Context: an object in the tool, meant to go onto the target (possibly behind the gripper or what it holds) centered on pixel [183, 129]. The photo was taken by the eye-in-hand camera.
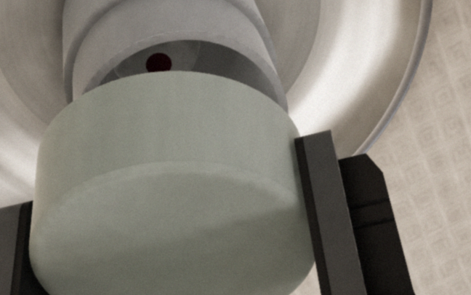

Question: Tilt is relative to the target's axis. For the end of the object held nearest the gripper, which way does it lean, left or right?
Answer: left
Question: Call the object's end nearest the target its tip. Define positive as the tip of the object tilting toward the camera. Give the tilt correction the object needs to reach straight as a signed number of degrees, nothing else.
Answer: -14
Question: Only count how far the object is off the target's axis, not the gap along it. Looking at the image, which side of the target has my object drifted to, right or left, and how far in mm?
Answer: Left, 3.8 mm
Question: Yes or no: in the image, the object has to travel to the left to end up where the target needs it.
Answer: No
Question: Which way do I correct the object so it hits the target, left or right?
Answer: right
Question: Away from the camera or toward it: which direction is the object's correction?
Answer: Away from the camera.
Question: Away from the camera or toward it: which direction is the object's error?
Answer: Toward the camera.
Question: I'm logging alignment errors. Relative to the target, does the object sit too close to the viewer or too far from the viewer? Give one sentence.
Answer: It sits too close to the viewer.
